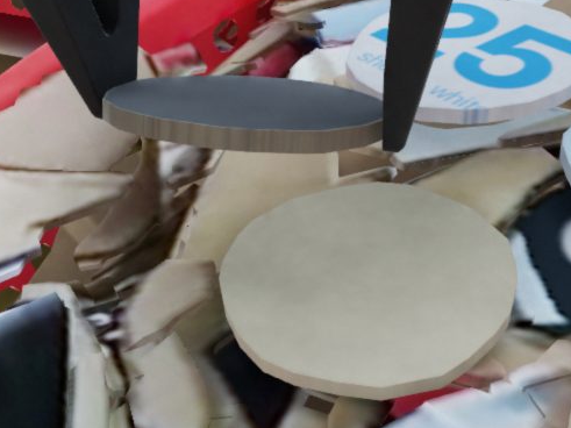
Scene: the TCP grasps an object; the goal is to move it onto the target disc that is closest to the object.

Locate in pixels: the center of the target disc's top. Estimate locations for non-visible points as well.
[365, 271]
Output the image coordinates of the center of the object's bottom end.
[248, 117]
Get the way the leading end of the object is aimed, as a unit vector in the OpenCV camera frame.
[-0.04, 0.90, 0.44]
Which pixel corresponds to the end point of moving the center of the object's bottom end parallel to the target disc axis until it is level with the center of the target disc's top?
[262, 238]
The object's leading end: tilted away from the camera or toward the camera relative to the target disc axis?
toward
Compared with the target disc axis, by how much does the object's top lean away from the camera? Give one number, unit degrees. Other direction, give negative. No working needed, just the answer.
+19
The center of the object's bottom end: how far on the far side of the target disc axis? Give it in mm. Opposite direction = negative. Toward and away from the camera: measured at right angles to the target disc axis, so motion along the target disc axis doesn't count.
+12.9
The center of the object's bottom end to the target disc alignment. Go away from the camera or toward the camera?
toward
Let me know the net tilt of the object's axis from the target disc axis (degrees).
21°
